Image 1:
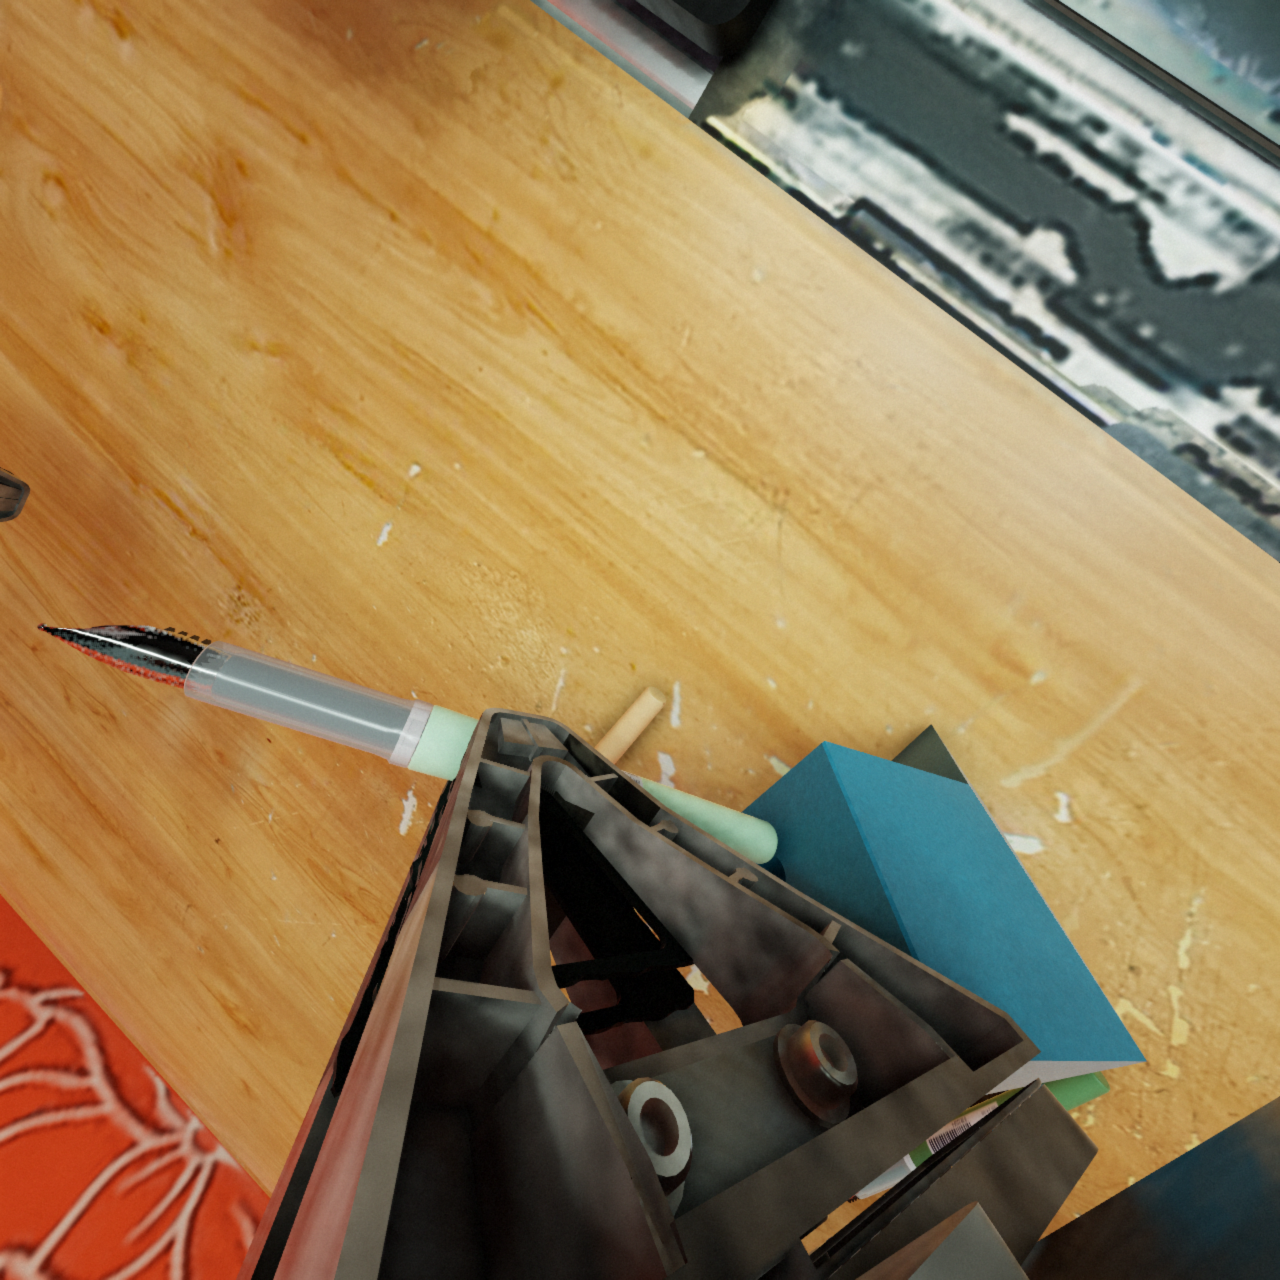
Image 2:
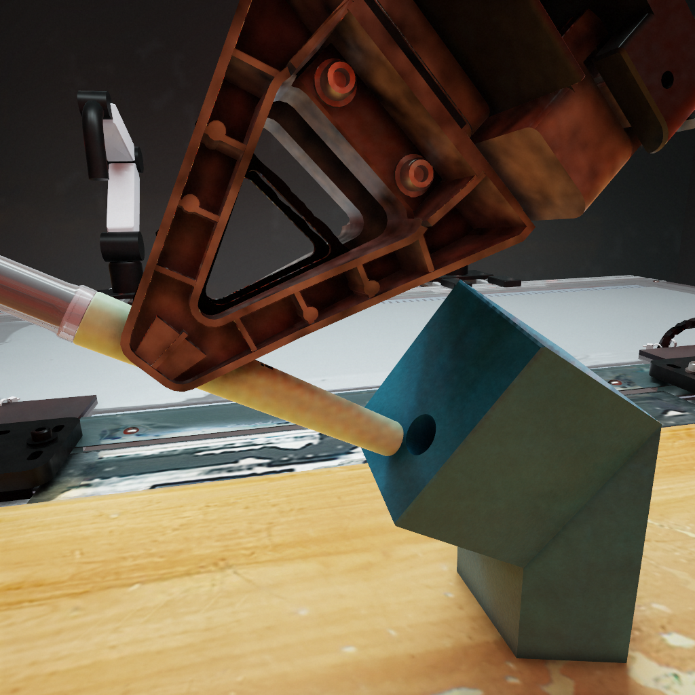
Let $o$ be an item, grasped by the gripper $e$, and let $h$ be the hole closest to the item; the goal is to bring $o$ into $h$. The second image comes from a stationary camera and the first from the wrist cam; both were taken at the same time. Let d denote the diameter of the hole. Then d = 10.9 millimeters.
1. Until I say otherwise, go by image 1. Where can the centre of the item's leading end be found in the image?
[765, 843]

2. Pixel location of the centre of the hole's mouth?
[769, 880]

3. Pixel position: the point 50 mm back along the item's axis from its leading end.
[567, 781]

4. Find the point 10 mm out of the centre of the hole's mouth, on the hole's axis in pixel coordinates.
[733, 874]

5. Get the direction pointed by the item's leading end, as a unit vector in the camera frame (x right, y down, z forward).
[0.86, 0.38, 0.35]

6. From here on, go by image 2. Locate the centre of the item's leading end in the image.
[394, 440]

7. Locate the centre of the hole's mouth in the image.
[420, 434]

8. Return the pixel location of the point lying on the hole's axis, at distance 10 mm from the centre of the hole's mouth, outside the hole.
[390, 421]

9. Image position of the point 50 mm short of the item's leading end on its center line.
[216, 369]

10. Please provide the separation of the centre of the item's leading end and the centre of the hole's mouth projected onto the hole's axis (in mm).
2 mm

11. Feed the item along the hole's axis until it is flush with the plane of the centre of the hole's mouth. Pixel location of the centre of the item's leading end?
[400, 442]

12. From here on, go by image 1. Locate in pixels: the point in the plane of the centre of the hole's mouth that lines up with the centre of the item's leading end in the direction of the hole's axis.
[772, 844]

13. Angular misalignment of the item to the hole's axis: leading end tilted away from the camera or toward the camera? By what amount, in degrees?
away, 2°

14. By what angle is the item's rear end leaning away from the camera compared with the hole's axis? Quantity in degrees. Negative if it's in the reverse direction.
-2

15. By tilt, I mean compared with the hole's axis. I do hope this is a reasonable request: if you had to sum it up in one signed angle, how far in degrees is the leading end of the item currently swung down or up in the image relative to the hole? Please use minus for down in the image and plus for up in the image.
-5°

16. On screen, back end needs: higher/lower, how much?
Lower, 5°
